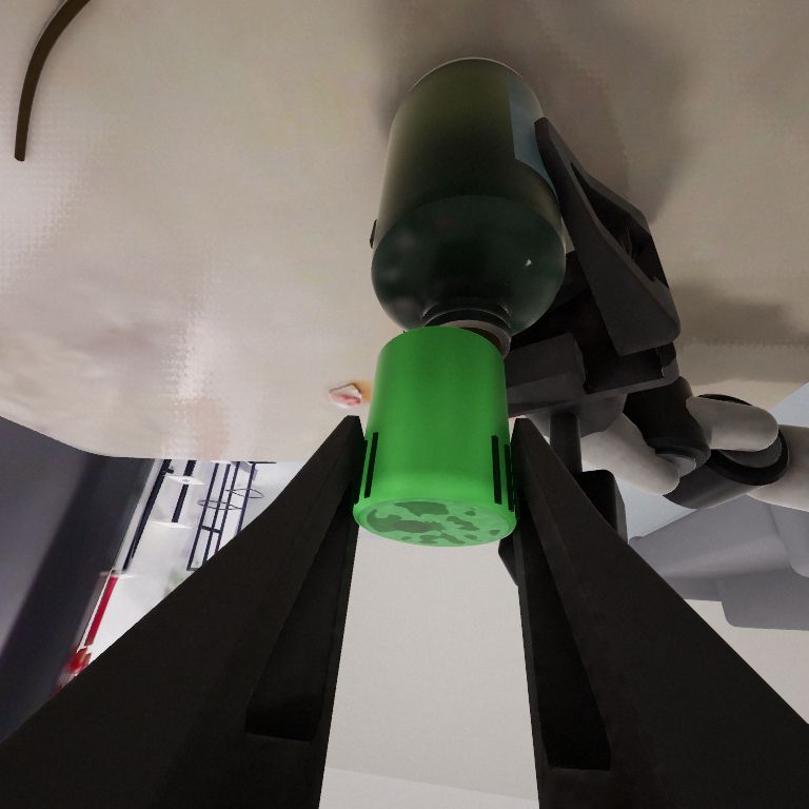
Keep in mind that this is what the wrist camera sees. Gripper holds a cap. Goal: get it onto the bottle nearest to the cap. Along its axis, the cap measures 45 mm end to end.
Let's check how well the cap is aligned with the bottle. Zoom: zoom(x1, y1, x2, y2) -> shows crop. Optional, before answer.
zoom(310, 220, 610, 520)
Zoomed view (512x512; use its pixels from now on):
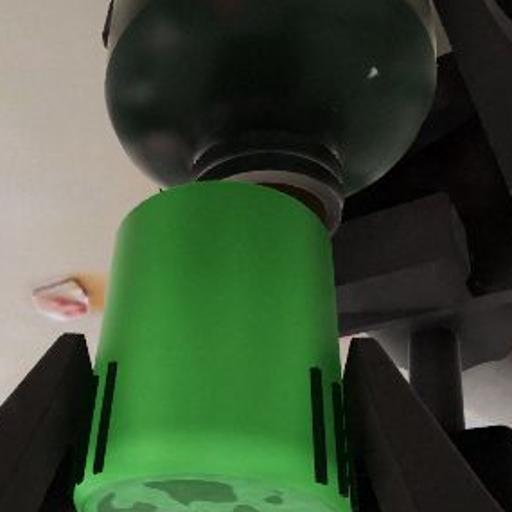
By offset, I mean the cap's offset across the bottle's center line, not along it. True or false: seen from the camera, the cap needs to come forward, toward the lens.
True
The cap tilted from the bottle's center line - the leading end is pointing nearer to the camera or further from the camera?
further
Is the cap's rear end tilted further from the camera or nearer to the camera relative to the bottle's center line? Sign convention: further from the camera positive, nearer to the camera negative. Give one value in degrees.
-7
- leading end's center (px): [221, 256]
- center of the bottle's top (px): [264, 223]
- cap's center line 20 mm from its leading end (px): [216, 358]
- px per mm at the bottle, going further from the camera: 3.5
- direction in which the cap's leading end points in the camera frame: [0.08, -0.82, 0.56]
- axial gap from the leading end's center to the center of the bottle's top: 5 mm
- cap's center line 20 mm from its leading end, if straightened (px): [217, 365]
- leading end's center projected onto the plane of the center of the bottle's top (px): [221, 232]
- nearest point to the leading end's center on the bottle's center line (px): [264, 248]
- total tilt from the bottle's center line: 7°
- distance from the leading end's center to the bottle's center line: 8 mm
